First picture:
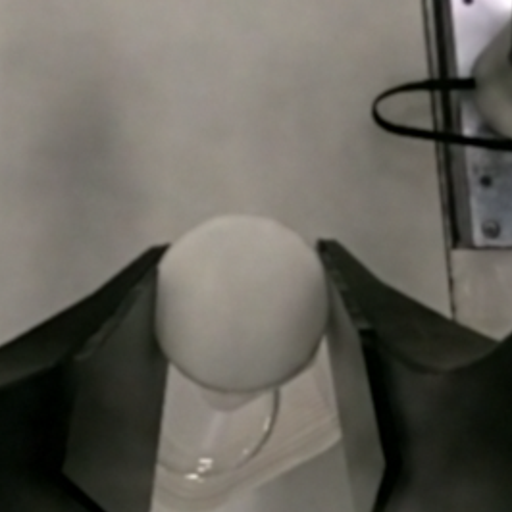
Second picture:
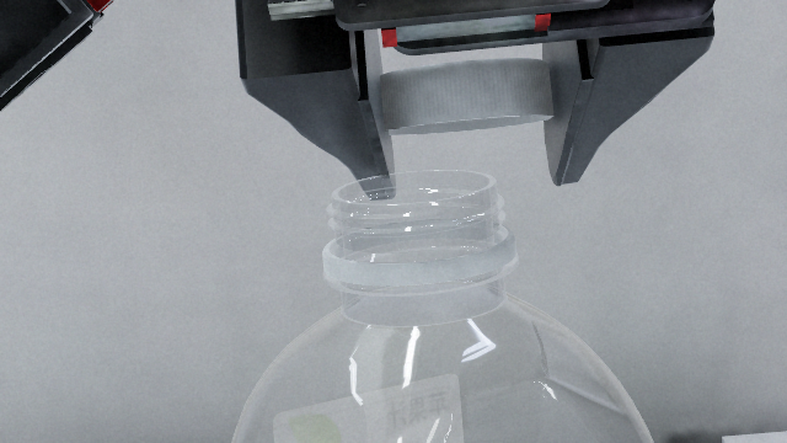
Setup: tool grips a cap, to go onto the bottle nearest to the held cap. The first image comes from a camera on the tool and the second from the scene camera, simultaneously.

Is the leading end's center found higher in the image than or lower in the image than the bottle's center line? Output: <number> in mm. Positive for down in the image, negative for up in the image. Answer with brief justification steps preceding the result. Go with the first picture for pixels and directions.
Leading end at [242, 306], bottle at [195, 404]
Gap along the axis ≈ 8.0 mm
Pushed straight on, it lands at [244, 305]
Its miss has a component of 98.9 px up in the image
Scale that way ≈ 4.28 px/mm
Offset = 98.9 / 4.28 = 23.1 mm
So: -23.1
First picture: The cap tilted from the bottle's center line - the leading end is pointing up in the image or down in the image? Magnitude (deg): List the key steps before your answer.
Leading end at [242, 306]
10 mm back along its center line: [239, 298]
If it were straight, that would be at [240, 309]
The difference has a component of 10.9 px up in the image
At about 4.74 px/mm, that's 10.9 / 4.74 = 2.3 mm
Its rear end leans asin(2.3 / 10) = 13° that way, so its leading end points down in the image
So: 13 deg down
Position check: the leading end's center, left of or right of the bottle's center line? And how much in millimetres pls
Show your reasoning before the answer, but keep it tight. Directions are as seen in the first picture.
Leading end at [242, 306], bottle at [195, 404]
Gap along the axis ≈ 8.0 mm
Pushed straight on, it lands at [244, 305]
Its miss has a component of 48.0 px right
Scale that way ≈ 4.12 px/mm
Offset = 48.0 / 4.12 = 11.7 mm
So: 11.7 mm right
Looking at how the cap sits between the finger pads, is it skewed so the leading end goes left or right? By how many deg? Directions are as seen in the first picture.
0 deg
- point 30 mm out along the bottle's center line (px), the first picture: [174, 437]
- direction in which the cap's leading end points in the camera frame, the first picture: [0.04, 0.39, 0.92]
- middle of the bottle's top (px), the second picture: [413, 186]
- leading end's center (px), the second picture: [466, 125]
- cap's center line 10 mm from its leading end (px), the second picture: [462, 80]
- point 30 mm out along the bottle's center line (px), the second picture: [401, 44]
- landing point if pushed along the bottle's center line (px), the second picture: [469, 161]
